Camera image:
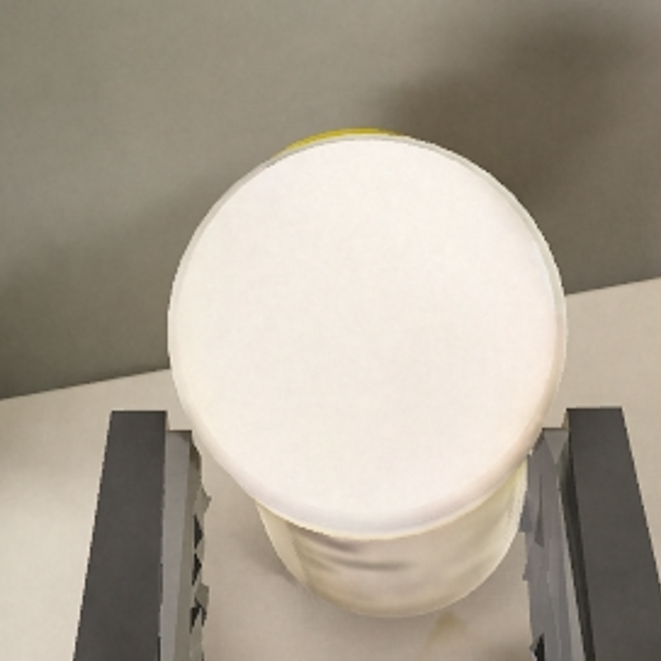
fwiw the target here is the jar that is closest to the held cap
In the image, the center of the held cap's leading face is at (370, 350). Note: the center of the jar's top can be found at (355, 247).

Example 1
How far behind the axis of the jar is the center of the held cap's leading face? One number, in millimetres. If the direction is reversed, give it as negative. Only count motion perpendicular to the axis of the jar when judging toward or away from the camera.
-14
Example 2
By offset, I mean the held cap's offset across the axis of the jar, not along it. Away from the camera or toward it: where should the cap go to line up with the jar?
Away from it
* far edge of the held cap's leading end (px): (344, 174)
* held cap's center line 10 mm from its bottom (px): (367, 329)
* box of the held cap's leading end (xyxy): [186, 173, 555, 540]
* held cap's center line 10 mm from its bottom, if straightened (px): (363, 301)
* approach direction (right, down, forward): [0.08, 0.49, 0.87]
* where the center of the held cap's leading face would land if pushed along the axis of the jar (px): (375, 385)
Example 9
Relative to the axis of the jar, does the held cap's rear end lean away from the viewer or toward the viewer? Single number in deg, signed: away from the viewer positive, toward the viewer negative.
-13.3
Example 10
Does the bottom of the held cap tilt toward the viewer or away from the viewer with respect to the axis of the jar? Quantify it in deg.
away, 13.3°
